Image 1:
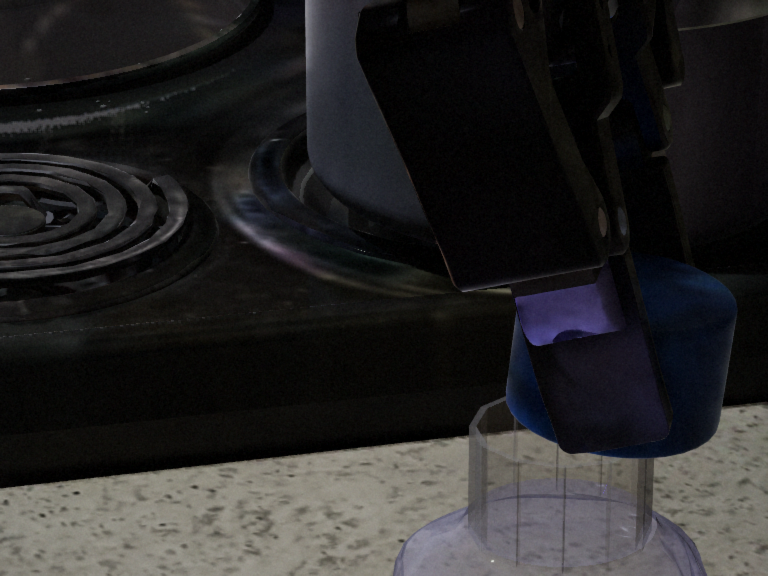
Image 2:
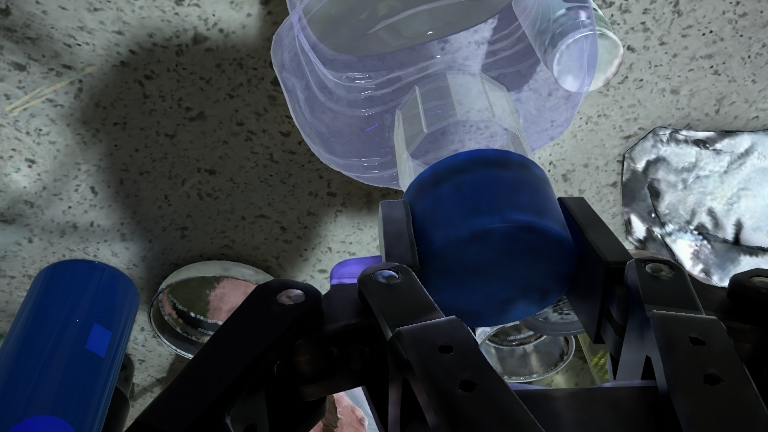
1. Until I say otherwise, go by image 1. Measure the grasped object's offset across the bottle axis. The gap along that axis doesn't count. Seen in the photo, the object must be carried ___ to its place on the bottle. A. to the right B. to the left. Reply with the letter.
B

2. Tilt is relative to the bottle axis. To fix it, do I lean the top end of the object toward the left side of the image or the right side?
Left side

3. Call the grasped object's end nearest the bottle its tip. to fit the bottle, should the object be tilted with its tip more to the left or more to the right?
right

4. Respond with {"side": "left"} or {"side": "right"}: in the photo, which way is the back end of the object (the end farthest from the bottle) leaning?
{"side": "right"}

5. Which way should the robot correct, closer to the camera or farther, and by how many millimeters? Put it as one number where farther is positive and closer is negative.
-1.3 mm

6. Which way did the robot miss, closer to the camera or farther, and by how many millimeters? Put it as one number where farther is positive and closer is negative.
+1.3 mm

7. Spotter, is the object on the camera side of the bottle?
No
